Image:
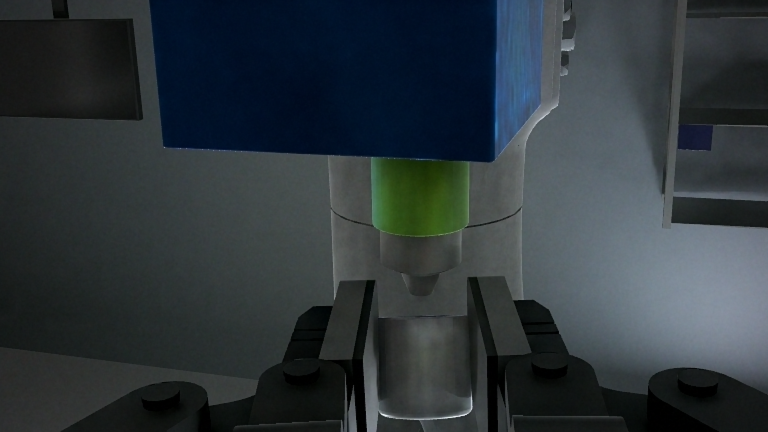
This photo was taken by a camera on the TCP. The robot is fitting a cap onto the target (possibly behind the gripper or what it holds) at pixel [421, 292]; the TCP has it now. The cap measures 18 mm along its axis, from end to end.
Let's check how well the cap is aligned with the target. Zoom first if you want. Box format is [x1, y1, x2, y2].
[300, 222, 510, 432]
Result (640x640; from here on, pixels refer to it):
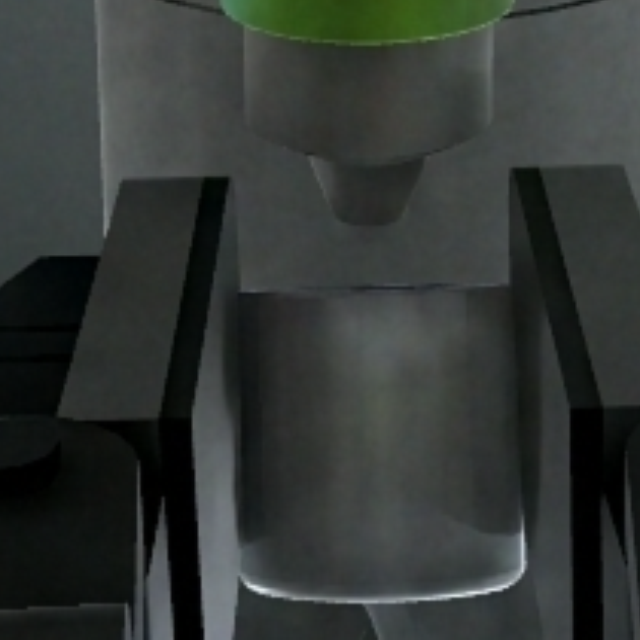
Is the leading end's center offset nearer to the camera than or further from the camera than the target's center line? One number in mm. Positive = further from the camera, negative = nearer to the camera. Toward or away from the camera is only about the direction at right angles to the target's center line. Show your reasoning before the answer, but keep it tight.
Leading end at (372, 287), target at (369, 213)
Gap along the axis ≈ 5.0 mm
Pushed straight on, it lands at (371, 212)
Its miss has a component of 0.4 px further from the camera
Scale that way ≈ 5.83 px/mm
Offset = 0.4 / 5.83 = 0.1 mm
=> 0.1
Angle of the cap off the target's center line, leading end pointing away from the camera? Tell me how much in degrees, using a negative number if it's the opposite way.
22
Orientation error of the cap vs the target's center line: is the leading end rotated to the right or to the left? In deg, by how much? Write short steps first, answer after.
Leading end at (372, 287)
10 mm back along its center line: (377, 448)
If it were straight, that would be at (374, 432)
The difference has a component of 3.3 px to the right
At about 15.81 px/mm, that's 3.3 / 15.81 = 0.2 mm
Its tail end leans asin(0.2 / 10) = 1° that way, so its leading end points to the left
=> 1 deg left
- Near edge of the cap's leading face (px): (371, 290)
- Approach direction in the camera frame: [-0.02, -0.96, -0.28]
